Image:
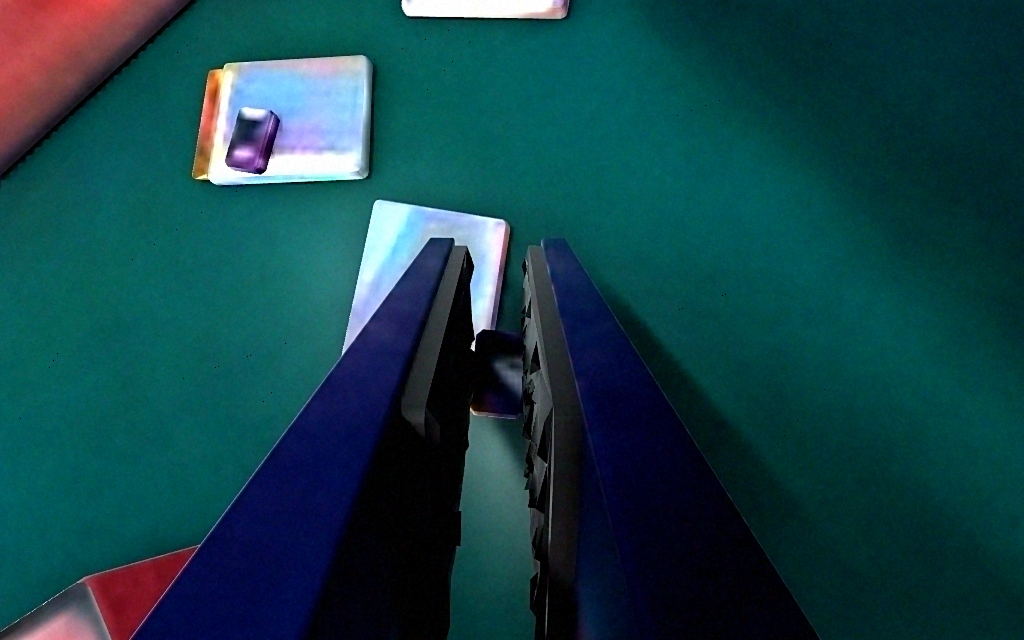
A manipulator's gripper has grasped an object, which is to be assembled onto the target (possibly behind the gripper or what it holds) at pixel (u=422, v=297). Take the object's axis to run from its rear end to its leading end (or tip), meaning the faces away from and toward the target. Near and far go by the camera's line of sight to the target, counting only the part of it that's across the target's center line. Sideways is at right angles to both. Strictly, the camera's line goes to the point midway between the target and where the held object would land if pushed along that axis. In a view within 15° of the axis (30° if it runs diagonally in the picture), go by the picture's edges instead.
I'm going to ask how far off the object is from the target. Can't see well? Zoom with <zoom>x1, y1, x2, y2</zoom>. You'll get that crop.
<zoom>240, 20, 860, 640</zoom>
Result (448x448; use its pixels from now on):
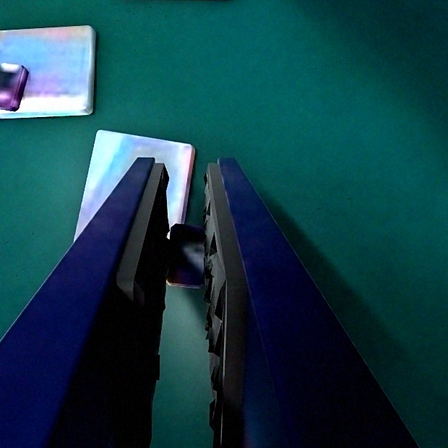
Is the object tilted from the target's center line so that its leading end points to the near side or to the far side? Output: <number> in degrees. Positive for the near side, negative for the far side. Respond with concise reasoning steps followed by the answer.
Leading end at [187, 256]
10 mm back along its center line: [187, 251]
If it were straight, that would be at [178, 252]
The difference has a component of 6.7 px to the near side
At about 4.84 px/mm, that's 6.7 / 4.84 = 1.4 mm
Its rear end leans asin(1.4 / 10) = 8° that way, so its leading end points to the far side
=> -8
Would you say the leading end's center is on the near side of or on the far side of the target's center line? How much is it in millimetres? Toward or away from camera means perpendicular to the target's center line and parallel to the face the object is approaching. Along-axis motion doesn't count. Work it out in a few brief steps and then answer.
Leading end at [187, 256], target at [131, 200]
Gap along the axis ≈ 15.0 mm
Pushed straight on, it lands at [198, 260]
Its miss has a component of 87.9 px to the near side
Scale that way ≈ 3.64 px/mm
Offset = 87.9 / 3.64 = 24.1 mm
=> Near side, 24.1 mm
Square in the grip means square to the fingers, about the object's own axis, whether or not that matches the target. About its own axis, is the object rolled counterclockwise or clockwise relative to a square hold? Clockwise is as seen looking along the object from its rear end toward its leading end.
Clockwise
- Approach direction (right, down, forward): [0.16, 0.17, 0.97]
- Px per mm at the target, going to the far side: 3.5
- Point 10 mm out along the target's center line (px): [119, 192]
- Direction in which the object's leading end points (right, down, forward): [-0.01, 0.20, 0.98]
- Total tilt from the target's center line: 10 degrees
